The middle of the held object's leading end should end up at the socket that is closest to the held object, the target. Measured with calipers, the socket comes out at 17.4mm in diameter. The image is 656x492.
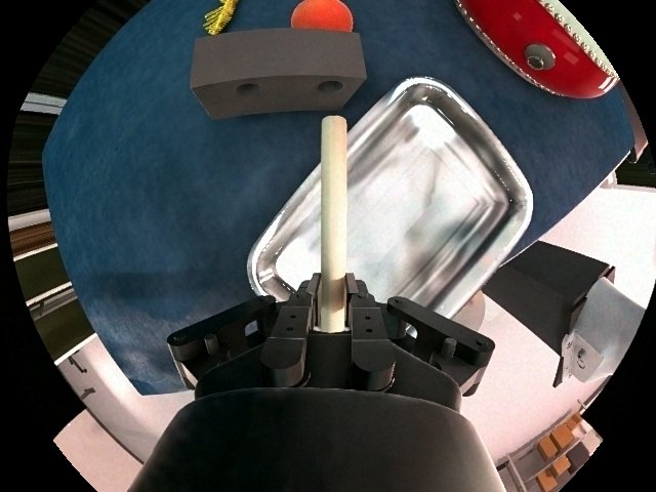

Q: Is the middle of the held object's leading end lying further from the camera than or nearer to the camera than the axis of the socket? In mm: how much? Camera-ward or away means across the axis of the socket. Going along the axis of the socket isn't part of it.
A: further, 1.9 mm

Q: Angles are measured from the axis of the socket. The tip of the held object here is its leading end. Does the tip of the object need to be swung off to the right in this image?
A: No.

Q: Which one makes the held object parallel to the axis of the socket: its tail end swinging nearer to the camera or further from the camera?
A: further

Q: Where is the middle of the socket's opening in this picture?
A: [330, 86]

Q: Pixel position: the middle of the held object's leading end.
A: [334, 118]

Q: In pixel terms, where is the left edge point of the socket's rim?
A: [317, 87]

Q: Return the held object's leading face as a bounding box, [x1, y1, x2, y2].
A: [322, 113, 345, 121]

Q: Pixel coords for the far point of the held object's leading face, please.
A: [334, 121]

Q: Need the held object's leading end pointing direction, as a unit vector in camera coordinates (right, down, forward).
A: [0.01, -0.99, -0.16]

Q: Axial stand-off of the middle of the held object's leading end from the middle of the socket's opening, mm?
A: 23.8 mm

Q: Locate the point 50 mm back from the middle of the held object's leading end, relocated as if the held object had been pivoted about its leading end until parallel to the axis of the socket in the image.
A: [340, 190]

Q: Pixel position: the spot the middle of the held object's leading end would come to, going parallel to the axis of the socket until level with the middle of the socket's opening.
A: [330, 87]
